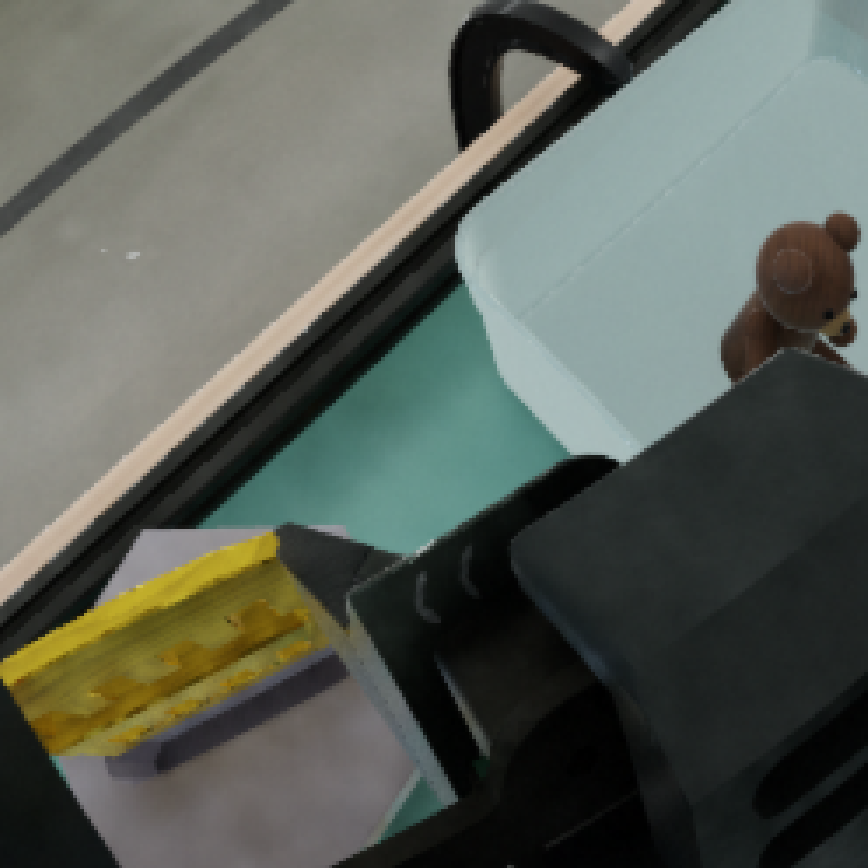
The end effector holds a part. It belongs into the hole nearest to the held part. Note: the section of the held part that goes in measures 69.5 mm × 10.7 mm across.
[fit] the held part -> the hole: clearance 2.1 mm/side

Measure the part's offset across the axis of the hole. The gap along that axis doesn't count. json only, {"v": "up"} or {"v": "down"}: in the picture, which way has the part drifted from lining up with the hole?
{"v": "up"}
